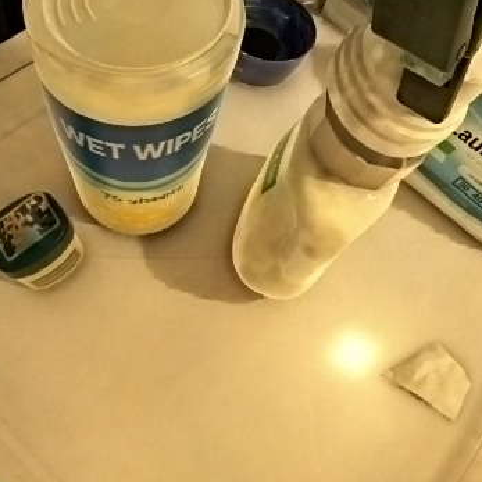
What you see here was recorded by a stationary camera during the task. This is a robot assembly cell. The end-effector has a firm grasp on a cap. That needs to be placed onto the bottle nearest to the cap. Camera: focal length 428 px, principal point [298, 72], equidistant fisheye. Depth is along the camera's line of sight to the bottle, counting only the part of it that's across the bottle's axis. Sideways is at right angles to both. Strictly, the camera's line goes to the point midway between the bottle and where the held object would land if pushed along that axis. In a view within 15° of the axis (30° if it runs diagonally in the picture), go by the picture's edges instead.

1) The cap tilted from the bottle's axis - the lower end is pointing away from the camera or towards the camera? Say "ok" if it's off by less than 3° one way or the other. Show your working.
Lower end at [390, 93]
10 mm back along its center line: [399, 84]
If it were straight, that would be at [399, 82]
The difference has a component of 0.9 px towards the camera
At about 1.29 px/mm, that's 0.9 / 1.29 = 0.7 mm
Its top leans asin(0.7 / 10) = 4° that way, so its lower end points away from the camera
Final answer: Away
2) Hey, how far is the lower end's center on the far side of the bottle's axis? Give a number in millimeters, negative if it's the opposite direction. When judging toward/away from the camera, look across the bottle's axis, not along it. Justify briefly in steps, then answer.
Lower end at [390, 93], bottle at [382, 115]
Gap along the axis ≈ 6.7 mm
Pushed straight on, it lands at [385, 100]
Its miss has a component of 13.3 px away from the camera
Scale that way ≈ 1.34 px/mm
Offset = 13.3 / 1.34 = 9.9 mm
Final answer: 9.9
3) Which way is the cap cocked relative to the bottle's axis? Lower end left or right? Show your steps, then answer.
Lower end at [390, 93]
10 mm back along its center line: [399, 84]
If it were straight, that would be at [399, 82]
The difference has a component of 1.1 px right
At about 1.93 px/mm, that's 1.1 / 1.93 = 0.6 mm
Its top leans asin(0.6 / 10) = 3° that way, so its lower end points left
Final answer: Left
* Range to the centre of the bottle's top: 22.7 cm
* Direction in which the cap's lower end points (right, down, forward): [-0.30, 0.52, 0.80]
